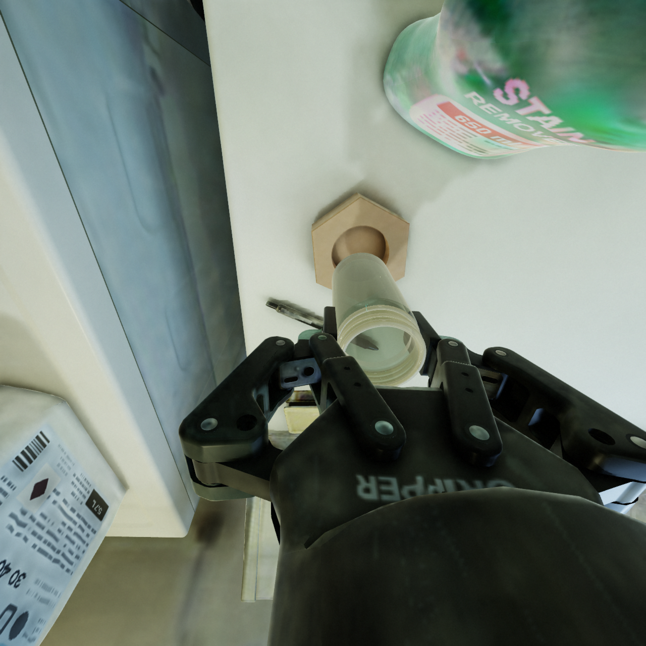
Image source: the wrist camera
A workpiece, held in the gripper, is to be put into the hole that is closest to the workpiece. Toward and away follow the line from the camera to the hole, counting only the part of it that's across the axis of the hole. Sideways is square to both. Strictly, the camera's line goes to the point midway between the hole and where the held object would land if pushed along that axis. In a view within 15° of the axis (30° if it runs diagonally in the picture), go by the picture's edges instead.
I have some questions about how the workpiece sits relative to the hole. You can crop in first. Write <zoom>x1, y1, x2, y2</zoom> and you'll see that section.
<zoom>270, 160, 500, 390</zoom>
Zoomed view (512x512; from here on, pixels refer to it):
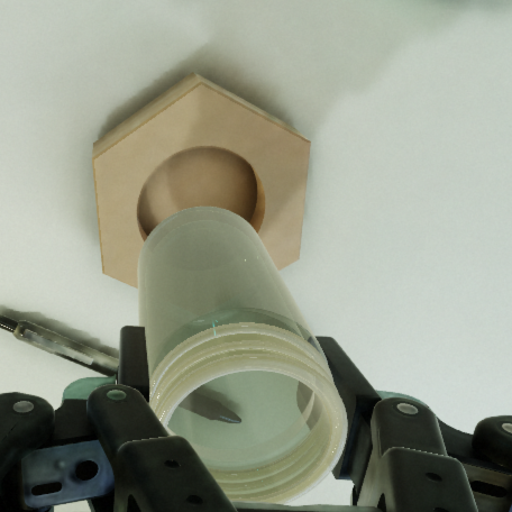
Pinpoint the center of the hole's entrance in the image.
(200, 211)
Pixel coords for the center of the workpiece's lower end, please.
(200, 266)
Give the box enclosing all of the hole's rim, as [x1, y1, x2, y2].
[136, 145, 265, 270]
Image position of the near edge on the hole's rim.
(180, 150)
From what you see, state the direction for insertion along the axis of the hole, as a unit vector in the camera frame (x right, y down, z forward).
[-0.01, -0.55, 0.84]
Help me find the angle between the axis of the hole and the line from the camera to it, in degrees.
21
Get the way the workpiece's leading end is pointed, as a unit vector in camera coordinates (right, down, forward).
[0.02, -0.50, 0.86]
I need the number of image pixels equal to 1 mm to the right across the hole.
2.5
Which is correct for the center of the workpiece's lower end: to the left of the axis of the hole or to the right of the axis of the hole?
Left
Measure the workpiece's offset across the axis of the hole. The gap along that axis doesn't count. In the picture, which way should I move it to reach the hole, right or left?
right
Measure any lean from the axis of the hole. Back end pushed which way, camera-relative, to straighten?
Away from the camera.
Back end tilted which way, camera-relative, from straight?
Toward the camera.
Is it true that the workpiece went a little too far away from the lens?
Yes
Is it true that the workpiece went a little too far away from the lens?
Yes
